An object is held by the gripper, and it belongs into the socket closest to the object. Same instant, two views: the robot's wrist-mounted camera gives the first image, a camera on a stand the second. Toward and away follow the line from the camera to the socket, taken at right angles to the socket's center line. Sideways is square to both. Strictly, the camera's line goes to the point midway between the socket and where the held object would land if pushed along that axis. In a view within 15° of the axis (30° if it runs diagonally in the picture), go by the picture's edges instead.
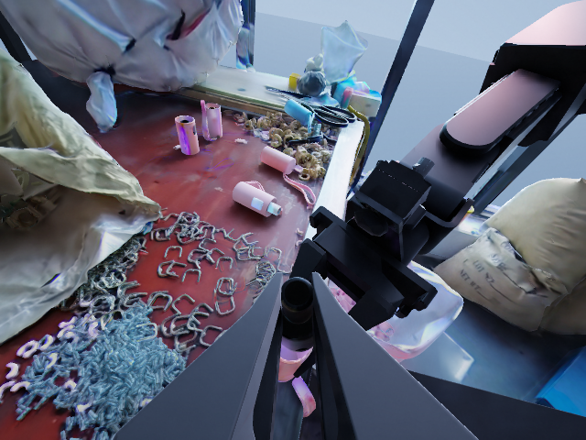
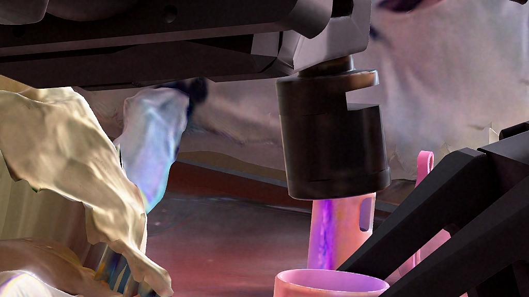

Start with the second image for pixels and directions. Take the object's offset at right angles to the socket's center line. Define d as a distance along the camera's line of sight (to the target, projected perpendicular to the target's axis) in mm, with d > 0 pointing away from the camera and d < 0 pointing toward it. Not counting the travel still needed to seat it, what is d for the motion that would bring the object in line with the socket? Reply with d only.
2
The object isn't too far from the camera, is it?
No, it isn't.
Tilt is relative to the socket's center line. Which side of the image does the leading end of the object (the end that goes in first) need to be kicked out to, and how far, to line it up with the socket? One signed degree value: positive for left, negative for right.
12°
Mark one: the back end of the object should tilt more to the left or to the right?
right
